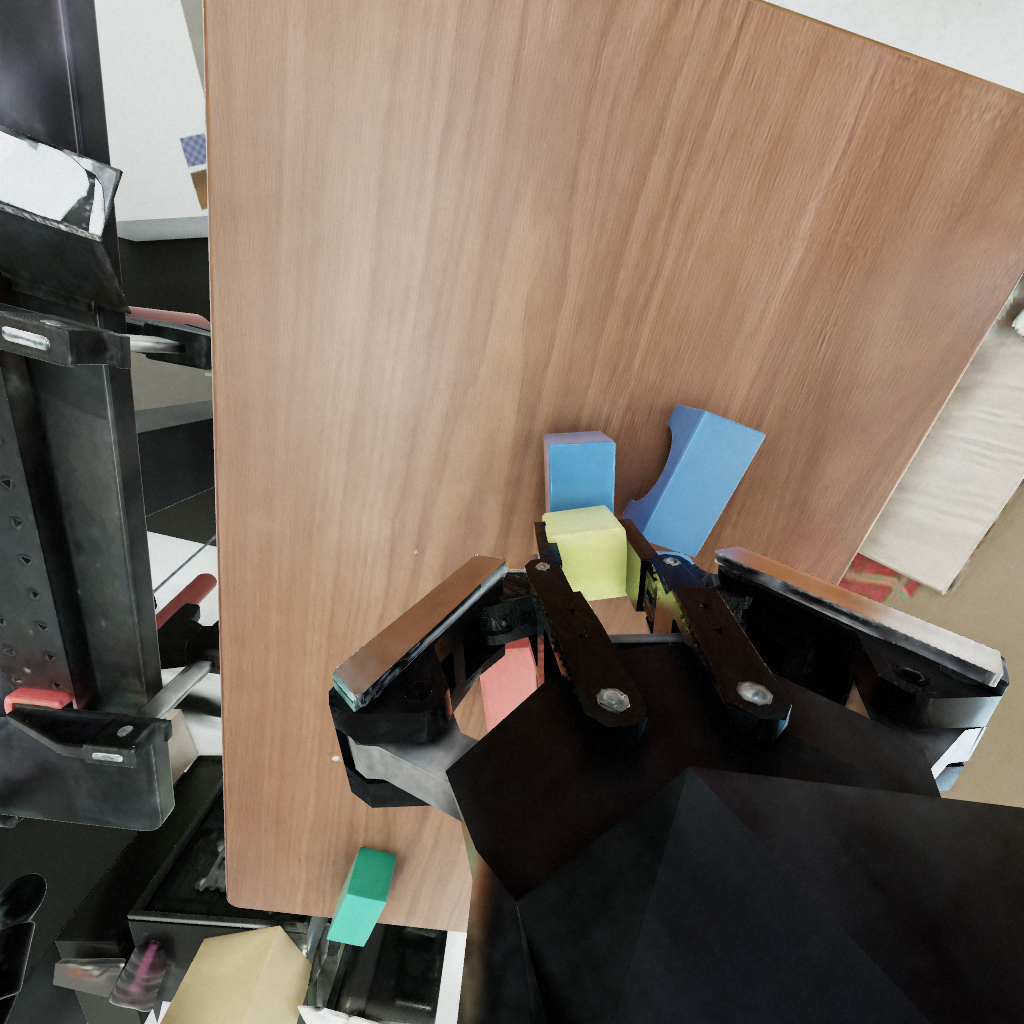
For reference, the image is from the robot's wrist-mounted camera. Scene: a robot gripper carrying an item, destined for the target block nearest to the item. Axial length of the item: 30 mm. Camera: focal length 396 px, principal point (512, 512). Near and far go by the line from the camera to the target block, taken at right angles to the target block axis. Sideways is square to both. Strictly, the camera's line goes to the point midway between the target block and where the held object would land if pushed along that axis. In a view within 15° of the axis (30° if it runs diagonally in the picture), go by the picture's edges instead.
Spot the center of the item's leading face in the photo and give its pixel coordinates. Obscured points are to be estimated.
(577, 538)
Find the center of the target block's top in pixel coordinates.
(582, 510)
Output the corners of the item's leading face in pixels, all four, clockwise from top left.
(541, 513), (607, 503), (612, 563), (549, 571)
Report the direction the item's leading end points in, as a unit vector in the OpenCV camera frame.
[-0.01, -0.30, 0.95]
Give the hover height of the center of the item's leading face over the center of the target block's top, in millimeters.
1.0
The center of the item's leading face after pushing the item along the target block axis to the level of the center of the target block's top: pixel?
(577, 537)
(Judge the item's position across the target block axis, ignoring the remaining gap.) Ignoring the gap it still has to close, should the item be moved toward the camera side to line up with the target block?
Yes
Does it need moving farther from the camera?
No.
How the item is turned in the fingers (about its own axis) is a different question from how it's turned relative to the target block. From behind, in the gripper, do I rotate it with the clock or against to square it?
with
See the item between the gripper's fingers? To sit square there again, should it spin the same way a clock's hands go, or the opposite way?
It should spin the same way as a clock's hands, by 7°.
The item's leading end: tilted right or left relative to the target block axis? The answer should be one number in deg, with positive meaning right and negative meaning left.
-1
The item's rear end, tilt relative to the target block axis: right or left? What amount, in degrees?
1° right
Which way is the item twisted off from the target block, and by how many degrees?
Counterclockwise, 5°
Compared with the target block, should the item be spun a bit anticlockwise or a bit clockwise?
clockwise
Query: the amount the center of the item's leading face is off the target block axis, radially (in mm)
13.0
